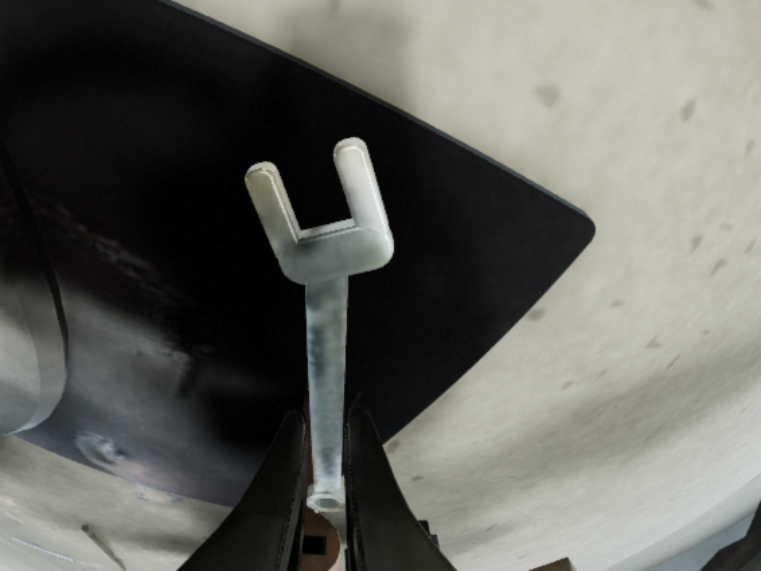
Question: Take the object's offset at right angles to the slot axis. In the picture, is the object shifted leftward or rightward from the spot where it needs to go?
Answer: It's shifted rightward.
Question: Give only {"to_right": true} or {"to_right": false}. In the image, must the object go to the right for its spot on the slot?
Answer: {"to_right": false}
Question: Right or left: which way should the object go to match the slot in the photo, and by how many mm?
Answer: Left, 9.4 mm
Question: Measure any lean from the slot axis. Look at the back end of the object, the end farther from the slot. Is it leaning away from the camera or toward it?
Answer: Away
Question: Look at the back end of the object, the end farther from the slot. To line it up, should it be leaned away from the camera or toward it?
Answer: Toward it
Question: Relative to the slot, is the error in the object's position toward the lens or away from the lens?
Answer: Away from the lens
